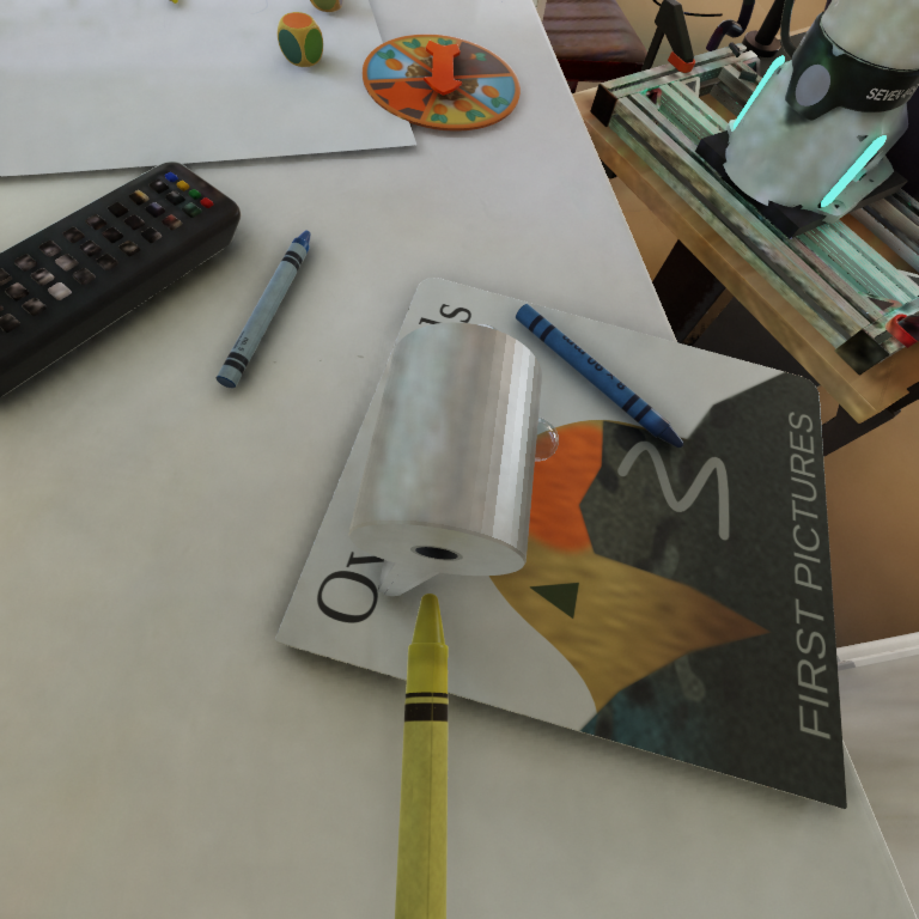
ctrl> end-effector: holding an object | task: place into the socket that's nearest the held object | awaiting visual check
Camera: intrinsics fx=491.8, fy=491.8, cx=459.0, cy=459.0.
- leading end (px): (429, 593)
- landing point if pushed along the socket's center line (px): (435, 558)
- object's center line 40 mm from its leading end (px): (422, 835)

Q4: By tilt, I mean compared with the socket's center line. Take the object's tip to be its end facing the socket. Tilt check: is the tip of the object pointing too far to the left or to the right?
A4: left
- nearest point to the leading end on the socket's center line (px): (430, 590)

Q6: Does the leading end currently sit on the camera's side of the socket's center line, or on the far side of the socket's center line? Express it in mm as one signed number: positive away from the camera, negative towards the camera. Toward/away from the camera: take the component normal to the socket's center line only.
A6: +4.3

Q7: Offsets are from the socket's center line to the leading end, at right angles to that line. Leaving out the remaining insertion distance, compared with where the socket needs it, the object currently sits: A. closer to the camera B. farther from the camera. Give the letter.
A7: B
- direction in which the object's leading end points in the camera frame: [0.00, -0.86, 0.51]

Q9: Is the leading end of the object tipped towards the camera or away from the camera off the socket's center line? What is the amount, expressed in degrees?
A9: away, 6°

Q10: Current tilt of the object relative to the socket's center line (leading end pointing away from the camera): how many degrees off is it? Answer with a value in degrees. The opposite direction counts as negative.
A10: +6
